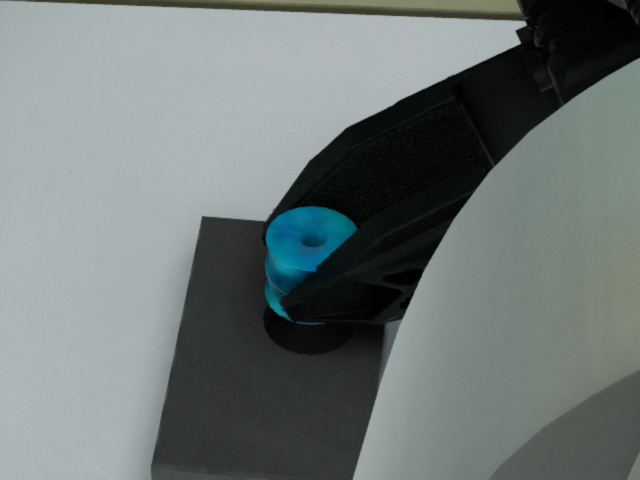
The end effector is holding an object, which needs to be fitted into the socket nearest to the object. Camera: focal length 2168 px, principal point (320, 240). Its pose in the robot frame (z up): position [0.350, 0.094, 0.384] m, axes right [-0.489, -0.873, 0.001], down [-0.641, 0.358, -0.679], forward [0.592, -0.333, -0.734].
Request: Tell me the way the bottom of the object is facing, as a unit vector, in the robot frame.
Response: [-0.05, 0.06, -1.00]
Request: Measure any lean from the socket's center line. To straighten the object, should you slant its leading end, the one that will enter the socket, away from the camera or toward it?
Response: away
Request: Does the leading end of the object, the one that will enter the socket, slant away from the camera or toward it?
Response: toward
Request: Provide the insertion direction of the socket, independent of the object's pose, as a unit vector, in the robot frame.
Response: [0.00, 0.00, -1.00]
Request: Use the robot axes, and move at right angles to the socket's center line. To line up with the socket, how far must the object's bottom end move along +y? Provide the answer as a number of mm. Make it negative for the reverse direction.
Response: 0
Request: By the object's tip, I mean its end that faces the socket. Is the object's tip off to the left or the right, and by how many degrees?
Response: The left, 2°
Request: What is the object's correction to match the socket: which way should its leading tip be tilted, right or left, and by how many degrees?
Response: Right, 2 degrees
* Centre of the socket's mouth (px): (310, 318)
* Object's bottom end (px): (310, 291)
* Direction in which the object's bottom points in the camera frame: [-0.03, 0.73, 0.68]
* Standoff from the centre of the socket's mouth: 9 mm
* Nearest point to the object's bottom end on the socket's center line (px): (310, 291)
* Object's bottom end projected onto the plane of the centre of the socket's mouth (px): (311, 318)
